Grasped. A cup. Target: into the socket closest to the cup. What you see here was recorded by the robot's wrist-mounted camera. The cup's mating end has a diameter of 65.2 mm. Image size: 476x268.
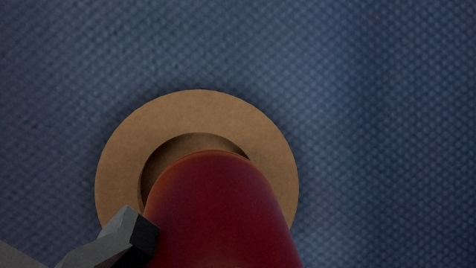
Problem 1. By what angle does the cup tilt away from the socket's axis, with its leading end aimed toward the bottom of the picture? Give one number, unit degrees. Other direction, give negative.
-15
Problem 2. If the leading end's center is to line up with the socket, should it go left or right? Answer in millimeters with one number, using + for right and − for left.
-6.8
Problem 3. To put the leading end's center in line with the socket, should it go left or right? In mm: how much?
Left, 6.8 mm
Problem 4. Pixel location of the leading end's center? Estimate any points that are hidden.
[211, 201]
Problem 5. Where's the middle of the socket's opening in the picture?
[198, 192]
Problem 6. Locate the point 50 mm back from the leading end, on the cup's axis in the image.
[215, 264]
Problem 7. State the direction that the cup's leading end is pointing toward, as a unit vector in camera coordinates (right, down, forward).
[-0.09, -0.37, 0.93]
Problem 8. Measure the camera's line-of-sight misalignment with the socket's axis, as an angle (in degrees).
15°
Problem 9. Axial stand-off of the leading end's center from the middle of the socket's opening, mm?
Can't tell exactly from nearly end-on: probably 2 to 28 mm. A side view would settle it.
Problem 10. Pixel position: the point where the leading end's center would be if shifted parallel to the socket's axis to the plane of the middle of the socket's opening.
[210, 190]
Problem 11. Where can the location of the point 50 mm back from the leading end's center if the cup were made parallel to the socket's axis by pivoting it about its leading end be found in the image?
[214, 235]
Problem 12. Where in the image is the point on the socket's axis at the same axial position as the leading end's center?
[198, 203]
